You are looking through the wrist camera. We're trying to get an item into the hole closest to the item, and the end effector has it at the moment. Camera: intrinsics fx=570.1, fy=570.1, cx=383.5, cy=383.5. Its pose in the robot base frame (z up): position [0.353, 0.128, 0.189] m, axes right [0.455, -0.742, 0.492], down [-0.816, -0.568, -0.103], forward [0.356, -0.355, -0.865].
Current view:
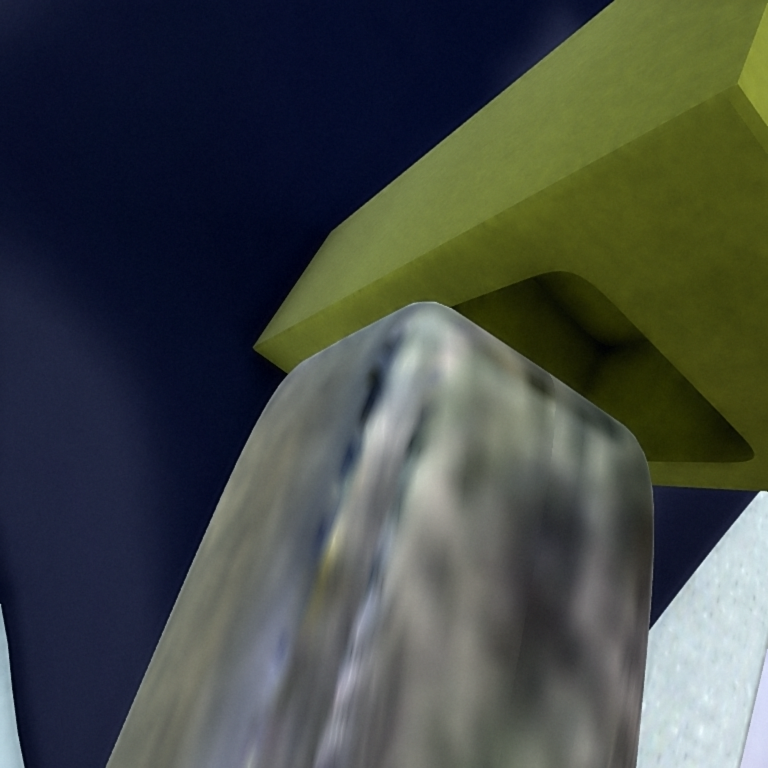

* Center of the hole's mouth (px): (565, 388)
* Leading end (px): (463, 387)
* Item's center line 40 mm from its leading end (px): (394, 647)
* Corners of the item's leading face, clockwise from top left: (308, 353), (434, 283), (640, 425), (481, 449)
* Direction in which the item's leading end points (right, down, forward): [0.29, -0.87, 0.39]
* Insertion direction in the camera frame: [0.45, -0.82, 0.36]
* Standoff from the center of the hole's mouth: 16.3 mm
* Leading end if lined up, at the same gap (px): (534, 460)
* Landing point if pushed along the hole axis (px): (502, 309)

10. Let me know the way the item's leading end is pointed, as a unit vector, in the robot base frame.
[0.98, 0.14, -0.11]

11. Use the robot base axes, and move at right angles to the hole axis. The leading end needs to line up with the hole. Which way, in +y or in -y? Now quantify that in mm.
-y, 23.1 mm

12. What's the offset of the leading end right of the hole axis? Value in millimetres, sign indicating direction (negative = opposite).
-16.0

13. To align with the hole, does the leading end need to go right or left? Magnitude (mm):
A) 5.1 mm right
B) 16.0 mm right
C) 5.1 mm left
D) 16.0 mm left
B

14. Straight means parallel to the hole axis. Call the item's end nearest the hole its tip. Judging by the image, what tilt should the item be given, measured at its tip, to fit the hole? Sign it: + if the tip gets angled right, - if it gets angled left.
10.4°

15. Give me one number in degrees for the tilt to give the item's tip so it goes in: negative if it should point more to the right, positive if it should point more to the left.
-10.4°

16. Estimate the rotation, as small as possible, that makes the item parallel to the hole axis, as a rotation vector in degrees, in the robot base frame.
[0, -6, -8]

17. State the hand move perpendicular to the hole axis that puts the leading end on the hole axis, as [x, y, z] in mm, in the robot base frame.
[0.0, -23.1, -4.8]

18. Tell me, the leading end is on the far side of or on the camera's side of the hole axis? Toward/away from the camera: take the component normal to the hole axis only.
Camera's side

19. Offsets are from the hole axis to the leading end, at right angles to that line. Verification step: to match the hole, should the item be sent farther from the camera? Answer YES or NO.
YES

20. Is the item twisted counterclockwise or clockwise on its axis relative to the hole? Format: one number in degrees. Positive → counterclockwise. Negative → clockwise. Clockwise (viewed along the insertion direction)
-0.4

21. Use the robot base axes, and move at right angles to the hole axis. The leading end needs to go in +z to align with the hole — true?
No

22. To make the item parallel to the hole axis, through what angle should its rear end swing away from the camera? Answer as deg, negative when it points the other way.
0.4
